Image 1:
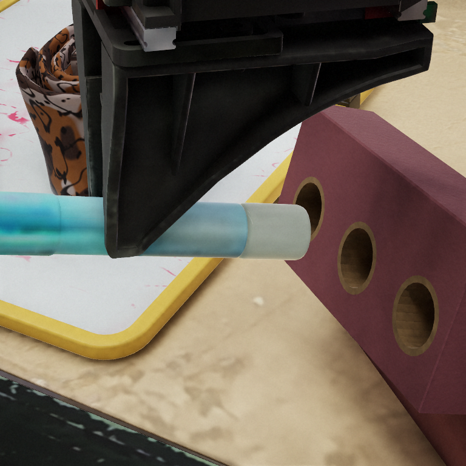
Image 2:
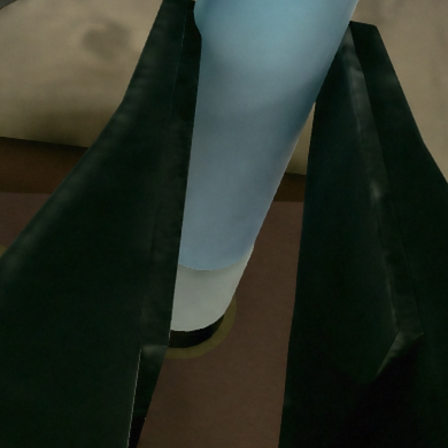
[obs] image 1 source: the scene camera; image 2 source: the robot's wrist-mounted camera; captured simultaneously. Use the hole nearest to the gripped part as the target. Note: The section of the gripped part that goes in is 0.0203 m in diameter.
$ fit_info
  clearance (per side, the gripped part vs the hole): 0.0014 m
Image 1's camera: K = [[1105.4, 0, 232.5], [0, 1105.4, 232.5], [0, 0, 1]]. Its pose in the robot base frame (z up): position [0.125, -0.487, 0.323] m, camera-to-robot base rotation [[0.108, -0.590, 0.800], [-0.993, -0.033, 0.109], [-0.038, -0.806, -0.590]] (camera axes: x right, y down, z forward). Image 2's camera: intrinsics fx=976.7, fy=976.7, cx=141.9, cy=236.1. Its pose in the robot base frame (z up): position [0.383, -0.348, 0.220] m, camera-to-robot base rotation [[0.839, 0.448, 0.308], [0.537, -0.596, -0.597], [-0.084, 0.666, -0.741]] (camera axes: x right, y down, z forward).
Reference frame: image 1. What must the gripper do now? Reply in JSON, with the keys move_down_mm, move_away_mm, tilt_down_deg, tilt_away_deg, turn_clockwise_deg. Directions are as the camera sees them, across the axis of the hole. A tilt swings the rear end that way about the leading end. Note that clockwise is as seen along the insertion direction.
{"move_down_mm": 7.4, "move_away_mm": 7.0, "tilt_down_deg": -4, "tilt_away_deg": -2, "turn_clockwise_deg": 0}
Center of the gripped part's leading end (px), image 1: (300, 232)
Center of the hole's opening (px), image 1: (356, 258)
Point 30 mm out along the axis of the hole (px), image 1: (288, 251)
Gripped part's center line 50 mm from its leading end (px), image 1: (172, 228)
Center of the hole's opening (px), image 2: (176, 300)
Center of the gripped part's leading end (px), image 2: (179, 288)
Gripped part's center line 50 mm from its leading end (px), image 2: (228, 141)
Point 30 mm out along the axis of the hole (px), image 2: (196, 244)
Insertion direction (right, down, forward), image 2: [-0.11, 0.44, 0.89]
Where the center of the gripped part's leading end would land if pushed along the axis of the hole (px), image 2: (161, 338)
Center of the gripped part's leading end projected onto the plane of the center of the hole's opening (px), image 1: (368, 239)
